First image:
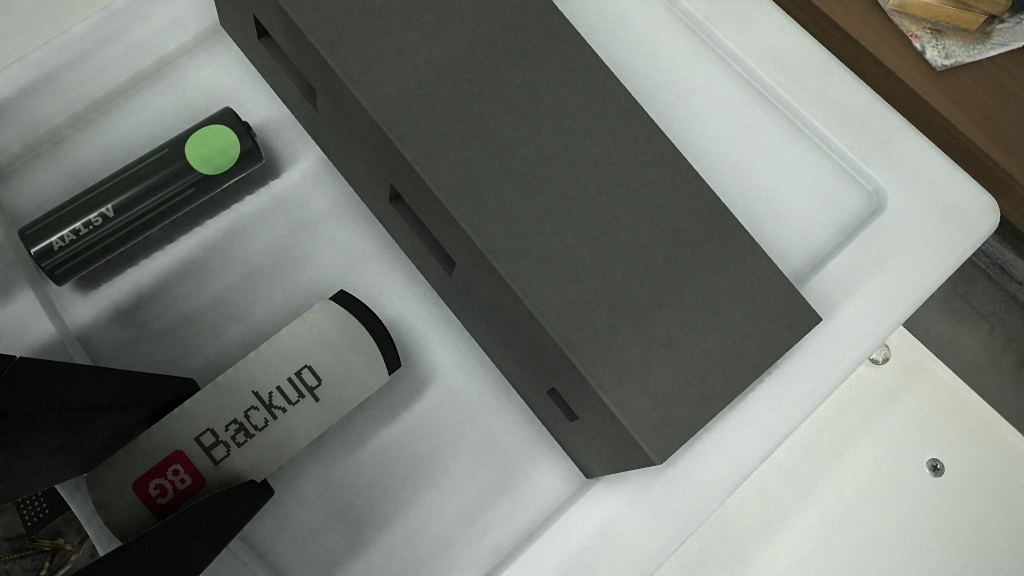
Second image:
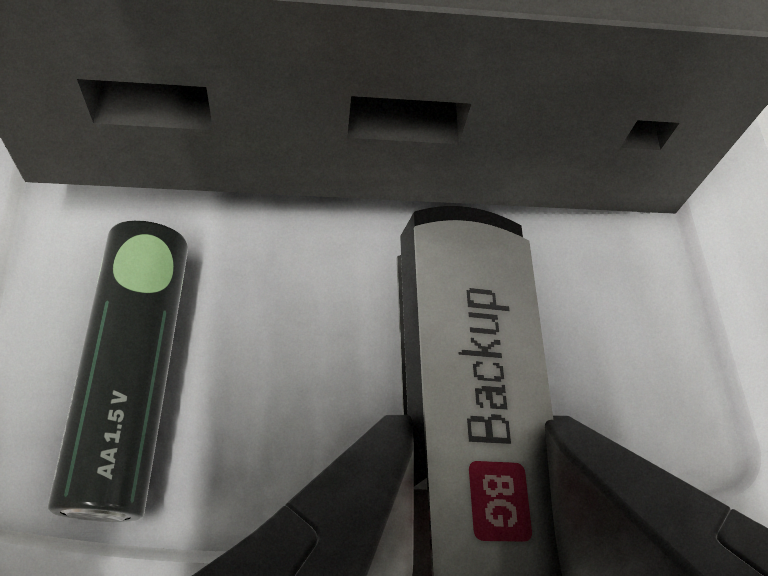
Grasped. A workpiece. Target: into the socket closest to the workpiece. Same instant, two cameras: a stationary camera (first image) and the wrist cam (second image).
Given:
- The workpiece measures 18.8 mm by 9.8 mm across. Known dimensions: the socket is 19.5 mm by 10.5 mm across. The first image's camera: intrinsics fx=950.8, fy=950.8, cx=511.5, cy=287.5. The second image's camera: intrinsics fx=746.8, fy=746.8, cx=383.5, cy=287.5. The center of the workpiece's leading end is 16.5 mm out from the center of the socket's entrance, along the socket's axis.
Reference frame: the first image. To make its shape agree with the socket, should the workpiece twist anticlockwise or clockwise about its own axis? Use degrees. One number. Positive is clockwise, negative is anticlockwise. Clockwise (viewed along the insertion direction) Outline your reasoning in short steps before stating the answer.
Across its leading end, its midline runs from (354, 290) to (402, 353)
Matched to the socket, that would run from (354, 292) to (403, 352)
So it's rolled about 10° clockwise
Answer: -10

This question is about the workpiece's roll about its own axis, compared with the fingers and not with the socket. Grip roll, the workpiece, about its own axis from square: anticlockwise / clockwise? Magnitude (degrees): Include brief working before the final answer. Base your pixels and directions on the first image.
Across its leading end, its midline runs from (354, 290) to (402, 353)
Square in the fingers, that would run from (354, 293) to (403, 351)
So it's rolled about 17° clockwise
Answer: Clockwise, 17°

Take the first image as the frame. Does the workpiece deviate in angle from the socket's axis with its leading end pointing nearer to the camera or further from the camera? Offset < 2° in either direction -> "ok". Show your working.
Leading end at (378, 322)
50 mm back along its center line: (148, 498)
If it were straight, that would be at (147, 496)
The difference has a component of 0.4 px nearer to the camera
At about 0.84 px/mm, that's 0.4 / 0.84 = 0.5 mm
Its tail end leans asin(0.5 / 50) = 1° that way, so its leading end points further from the camera
Answer: ok

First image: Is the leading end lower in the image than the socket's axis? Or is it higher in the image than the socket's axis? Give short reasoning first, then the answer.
Leading end at (378, 322), socket at (421, 231)
Gap along the axis ≈ 16.5 mm
Pushed straight in, it lands at (447, 270)
Its miss has a component of 47.2 px toward the bottom of the picture
Scale that way ≈ 5.27 px/mm
Offset = 47.2 / 5.27 = 9.0 mm
Answer: Lower

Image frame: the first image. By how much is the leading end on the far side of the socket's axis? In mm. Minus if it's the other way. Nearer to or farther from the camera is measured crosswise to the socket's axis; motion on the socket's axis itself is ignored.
2.1

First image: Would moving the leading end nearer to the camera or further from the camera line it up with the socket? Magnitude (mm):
Nearer, 2.1 mm

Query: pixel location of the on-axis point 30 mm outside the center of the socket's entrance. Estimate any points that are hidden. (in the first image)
(290, 326)

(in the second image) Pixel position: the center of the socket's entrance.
(407, 121)

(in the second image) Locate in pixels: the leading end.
(459, 219)

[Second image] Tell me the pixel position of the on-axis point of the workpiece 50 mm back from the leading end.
(487, 543)

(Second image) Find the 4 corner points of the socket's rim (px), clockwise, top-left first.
(351, 96), (471, 103), (458, 144), (346, 137)

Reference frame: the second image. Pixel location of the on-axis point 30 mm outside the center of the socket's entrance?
(413, 281)

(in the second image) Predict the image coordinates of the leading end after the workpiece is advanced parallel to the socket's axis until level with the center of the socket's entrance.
(453, 137)
